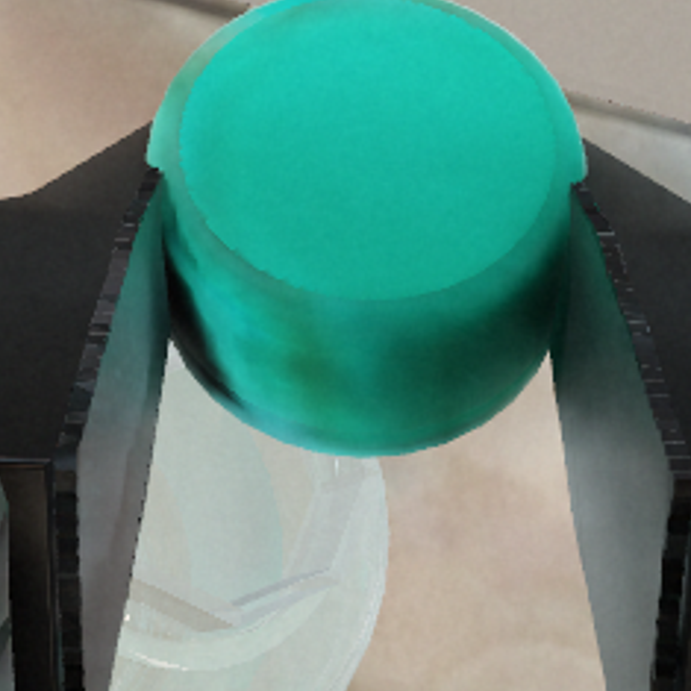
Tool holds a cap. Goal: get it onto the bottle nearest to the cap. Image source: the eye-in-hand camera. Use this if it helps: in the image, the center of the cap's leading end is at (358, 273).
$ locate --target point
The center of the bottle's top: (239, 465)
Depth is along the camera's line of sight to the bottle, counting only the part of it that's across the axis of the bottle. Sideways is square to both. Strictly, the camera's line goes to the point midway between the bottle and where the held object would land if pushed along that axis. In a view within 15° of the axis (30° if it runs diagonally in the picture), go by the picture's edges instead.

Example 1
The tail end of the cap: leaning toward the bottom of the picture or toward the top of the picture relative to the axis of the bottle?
Up

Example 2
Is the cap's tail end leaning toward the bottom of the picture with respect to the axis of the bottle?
No

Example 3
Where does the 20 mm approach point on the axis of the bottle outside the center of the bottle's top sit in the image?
(314, 431)

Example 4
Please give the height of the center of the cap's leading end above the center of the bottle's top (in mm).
20 mm

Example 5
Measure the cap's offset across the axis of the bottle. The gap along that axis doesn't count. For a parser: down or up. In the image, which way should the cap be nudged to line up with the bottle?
down

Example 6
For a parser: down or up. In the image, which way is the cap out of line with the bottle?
up

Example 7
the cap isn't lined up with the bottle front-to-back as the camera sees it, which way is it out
back, away from the camera

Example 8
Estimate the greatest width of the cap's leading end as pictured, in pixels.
403 px

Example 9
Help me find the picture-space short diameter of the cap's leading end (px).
345 px

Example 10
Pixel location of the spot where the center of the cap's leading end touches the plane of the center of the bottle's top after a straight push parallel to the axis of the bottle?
(280, 325)

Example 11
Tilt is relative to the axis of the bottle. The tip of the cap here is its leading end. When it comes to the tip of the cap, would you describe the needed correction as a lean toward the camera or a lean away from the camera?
Toward

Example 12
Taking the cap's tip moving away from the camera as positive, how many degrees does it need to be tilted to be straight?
-6°

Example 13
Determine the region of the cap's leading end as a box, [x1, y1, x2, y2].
[158, 112, 561, 460]

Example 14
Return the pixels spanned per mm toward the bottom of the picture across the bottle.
12.2

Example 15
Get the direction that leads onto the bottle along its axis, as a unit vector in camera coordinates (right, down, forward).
[-0.27, 0.36, 0.89]

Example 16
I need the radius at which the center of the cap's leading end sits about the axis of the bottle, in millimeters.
13 mm
